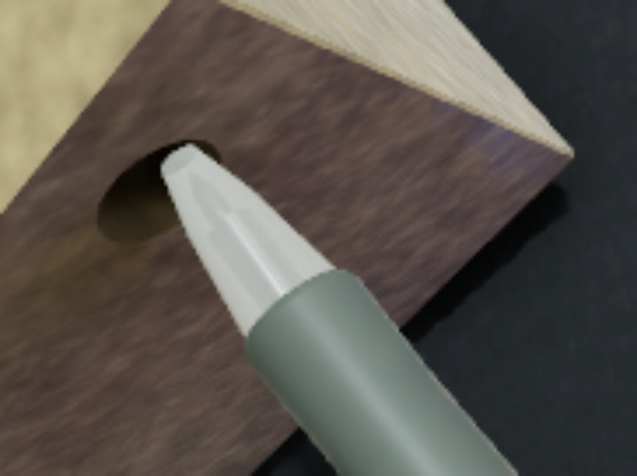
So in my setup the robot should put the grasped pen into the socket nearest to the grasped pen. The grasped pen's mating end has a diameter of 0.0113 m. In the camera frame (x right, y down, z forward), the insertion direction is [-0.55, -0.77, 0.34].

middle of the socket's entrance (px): (160, 193)
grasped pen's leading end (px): (178, 160)
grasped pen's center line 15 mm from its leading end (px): (280, 292)
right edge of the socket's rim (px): (219, 151)
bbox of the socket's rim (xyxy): [96, 139, 221, 243]
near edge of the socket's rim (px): (136, 161)
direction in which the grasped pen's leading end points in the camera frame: [-0.59, -0.77, 0.24]
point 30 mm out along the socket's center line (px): (349, 460)
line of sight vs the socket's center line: 59°
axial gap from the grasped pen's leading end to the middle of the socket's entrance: 0 mm
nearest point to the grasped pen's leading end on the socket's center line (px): (163, 197)
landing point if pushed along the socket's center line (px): (176, 156)
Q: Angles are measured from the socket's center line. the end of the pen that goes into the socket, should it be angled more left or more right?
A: right
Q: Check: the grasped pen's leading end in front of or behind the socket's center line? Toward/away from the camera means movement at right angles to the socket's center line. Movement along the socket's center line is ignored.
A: in front
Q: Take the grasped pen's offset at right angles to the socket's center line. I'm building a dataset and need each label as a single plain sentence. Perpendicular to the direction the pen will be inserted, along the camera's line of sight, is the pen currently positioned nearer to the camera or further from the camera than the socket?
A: It is positioned nearer to the camera.
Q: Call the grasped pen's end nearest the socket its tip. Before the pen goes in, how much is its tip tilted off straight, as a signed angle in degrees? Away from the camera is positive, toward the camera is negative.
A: -6°
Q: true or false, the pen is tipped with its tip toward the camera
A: true
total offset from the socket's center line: 5 mm
